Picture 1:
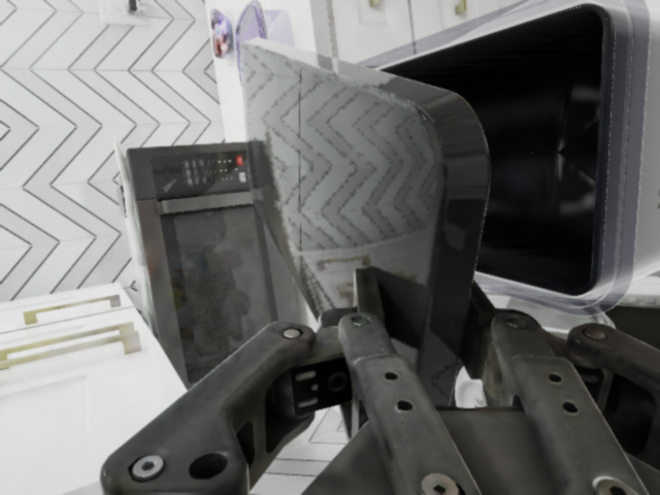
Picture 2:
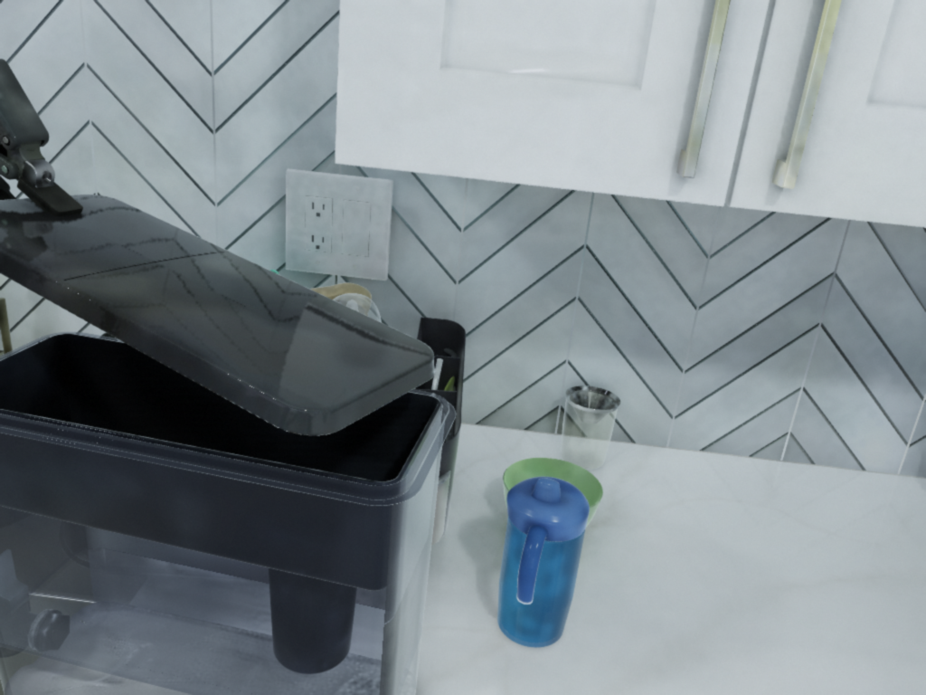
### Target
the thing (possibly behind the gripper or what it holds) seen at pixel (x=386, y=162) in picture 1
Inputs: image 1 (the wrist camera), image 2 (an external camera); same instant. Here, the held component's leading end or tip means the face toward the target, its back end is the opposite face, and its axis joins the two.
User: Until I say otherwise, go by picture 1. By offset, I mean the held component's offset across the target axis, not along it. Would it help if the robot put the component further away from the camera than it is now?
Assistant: Yes
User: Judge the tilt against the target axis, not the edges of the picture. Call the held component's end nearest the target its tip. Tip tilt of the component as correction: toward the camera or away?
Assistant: As correction, the tip should be tilted 9.7° away from the camera.
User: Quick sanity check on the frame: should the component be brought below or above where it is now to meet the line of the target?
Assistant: Above
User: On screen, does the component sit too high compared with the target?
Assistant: No
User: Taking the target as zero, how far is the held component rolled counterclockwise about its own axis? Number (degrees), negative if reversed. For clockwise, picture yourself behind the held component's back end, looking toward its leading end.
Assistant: -16.1
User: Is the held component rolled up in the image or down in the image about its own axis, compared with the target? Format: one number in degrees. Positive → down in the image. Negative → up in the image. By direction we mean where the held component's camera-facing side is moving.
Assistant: 16.1
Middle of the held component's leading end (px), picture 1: (311, 178)
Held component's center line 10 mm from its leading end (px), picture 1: (294, 180)
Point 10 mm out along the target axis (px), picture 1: (373, 163)
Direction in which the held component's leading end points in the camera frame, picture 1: [0.94, -0.14, 0.30]
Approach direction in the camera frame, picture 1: [0.88, -0.16, 0.45]
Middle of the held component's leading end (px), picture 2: (182, 298)
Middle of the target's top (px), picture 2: (202, 397)
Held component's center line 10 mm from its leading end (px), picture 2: (184, 283)
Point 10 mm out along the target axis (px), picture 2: (201, 382)
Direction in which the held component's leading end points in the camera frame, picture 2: [-0.26, 0.89, 0.38]
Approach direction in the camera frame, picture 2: [-0.09, 0.93, 0.37]
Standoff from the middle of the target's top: 60.9 mm
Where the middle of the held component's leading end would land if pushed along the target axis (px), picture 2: (186, 390)
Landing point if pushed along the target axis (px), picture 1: (398, 169)
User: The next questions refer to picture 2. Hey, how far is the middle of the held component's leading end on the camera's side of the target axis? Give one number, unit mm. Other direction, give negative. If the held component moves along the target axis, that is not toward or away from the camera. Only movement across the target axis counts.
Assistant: -10.6
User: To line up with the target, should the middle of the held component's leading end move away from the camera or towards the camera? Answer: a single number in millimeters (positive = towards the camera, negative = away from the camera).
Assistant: 10.6
